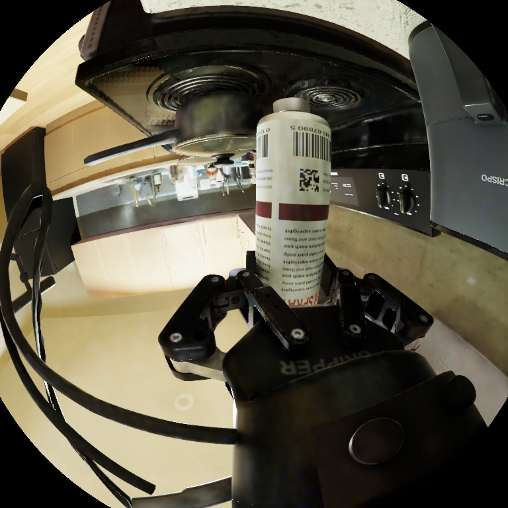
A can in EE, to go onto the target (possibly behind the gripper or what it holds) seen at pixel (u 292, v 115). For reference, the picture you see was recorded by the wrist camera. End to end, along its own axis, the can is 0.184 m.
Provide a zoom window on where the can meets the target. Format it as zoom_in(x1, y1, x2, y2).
zoom_in(170, 80, 360, 270)
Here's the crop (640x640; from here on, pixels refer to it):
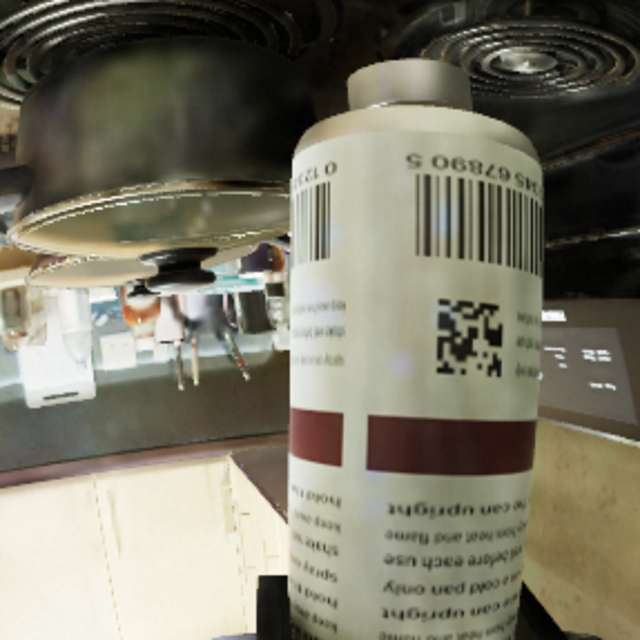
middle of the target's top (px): (412, 120)
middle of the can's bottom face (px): (417, 144)
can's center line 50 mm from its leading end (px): (414, 368)
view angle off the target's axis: 72 degrees
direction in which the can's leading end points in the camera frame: [0.01, -0.95, -0.32]
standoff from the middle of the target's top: 5.4 mm
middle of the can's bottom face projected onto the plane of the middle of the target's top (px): (414, 122)
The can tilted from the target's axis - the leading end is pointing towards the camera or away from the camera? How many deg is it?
away, 3 degrees
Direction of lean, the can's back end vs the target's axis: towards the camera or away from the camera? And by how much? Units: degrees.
towards, 3 degrees
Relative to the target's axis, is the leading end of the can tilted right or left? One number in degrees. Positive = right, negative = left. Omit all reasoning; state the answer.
4
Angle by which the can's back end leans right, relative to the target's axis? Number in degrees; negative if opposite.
-4
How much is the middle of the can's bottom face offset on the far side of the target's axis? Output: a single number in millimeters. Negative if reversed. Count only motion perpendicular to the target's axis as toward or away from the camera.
1.8
